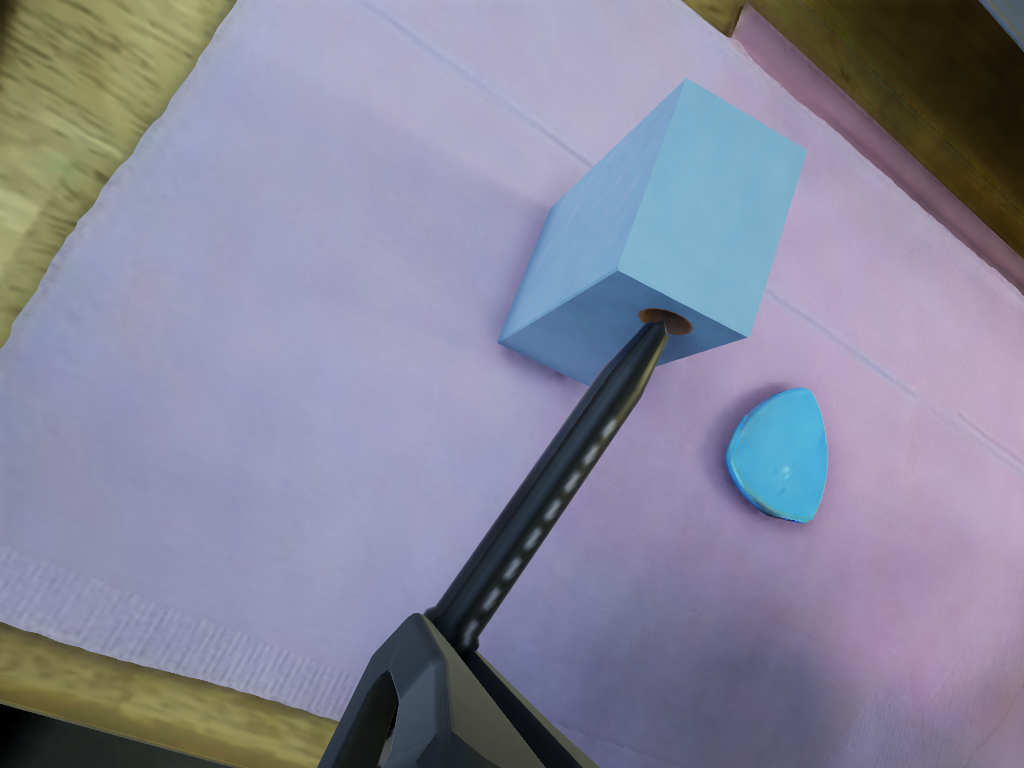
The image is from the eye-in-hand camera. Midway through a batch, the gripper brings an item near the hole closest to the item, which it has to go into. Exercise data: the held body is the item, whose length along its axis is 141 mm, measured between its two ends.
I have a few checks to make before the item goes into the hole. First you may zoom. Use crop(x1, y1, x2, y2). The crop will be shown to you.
crop(530, 190, 830, 490)
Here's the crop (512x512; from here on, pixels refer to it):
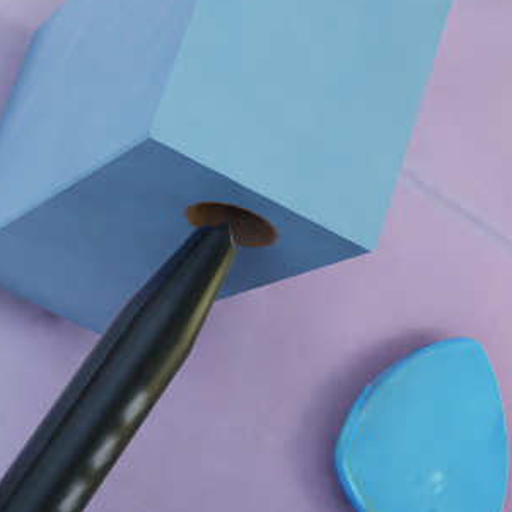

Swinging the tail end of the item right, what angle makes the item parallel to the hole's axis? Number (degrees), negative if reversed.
15

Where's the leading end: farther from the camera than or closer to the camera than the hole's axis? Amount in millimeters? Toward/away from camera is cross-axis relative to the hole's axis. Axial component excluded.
closer, 5.9 mm

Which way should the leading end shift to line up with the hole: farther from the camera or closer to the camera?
farther

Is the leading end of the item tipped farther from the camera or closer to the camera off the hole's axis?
closer

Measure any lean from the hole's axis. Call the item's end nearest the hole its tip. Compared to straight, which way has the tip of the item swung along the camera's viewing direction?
Toward the camera
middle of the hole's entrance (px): (230, 224)
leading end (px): (228, 223)
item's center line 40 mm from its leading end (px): (48, 484)
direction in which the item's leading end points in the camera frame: [0.57, -0.81, 0.13]
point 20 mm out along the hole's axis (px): (183, 364)
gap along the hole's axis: 2.3 mm
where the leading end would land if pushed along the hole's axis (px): (234, 207)
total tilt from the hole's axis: 16°
